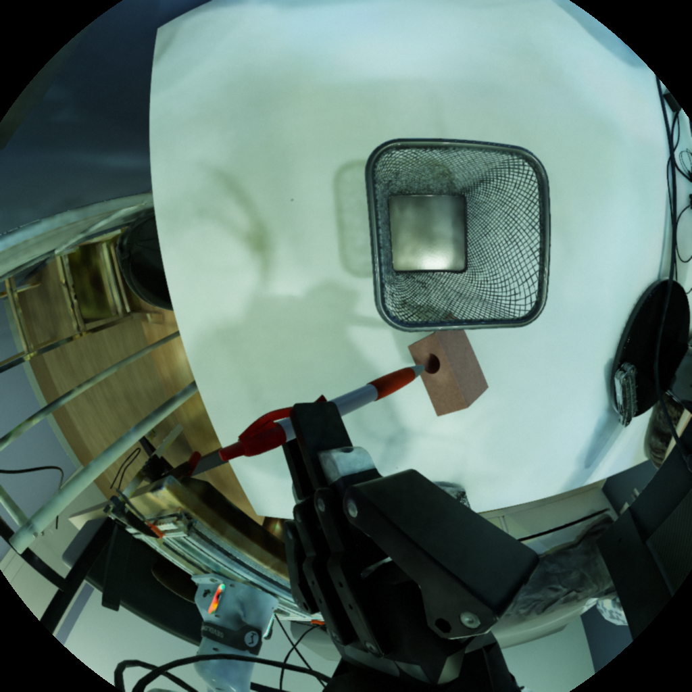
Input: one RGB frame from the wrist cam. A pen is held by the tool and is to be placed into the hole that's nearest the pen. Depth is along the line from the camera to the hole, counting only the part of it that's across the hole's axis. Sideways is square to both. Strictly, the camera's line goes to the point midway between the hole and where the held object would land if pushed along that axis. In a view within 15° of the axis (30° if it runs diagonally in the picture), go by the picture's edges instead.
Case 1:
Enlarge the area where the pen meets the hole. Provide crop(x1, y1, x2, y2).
crop(370, 310, 470, 410)
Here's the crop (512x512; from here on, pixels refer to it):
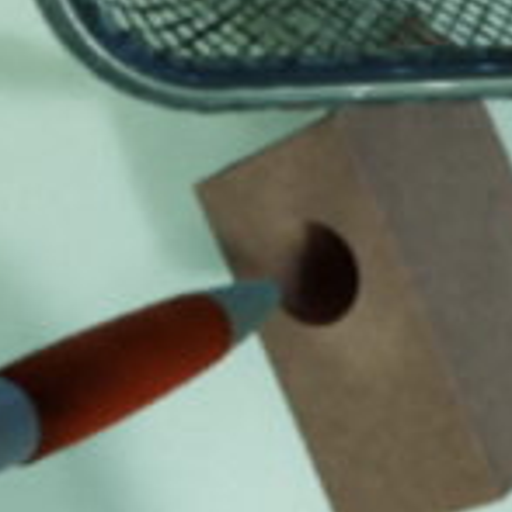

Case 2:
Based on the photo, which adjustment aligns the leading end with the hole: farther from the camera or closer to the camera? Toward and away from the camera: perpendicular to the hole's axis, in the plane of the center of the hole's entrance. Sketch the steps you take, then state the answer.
Leading end at x=268, y=294, hole at x=311, y=273
Gap along the axis ≈ 4.4 mm
Pushed straight in, it lands at x=285, y=286
Its miss has a component of 29.5 px farther from the camera
Scale that way ≈ 5.97 px/mm
Offset = 29.5 / 5.97 = 4.9 mm
=> closer
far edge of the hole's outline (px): x=271, y=293
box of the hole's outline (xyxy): [265, 221, 358, 326]
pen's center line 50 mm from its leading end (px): x=36, y=406
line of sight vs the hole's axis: 33°
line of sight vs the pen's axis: 35°
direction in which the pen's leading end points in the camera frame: [0.72, -0.19, 0.67]
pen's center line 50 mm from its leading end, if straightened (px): x=35, y=405
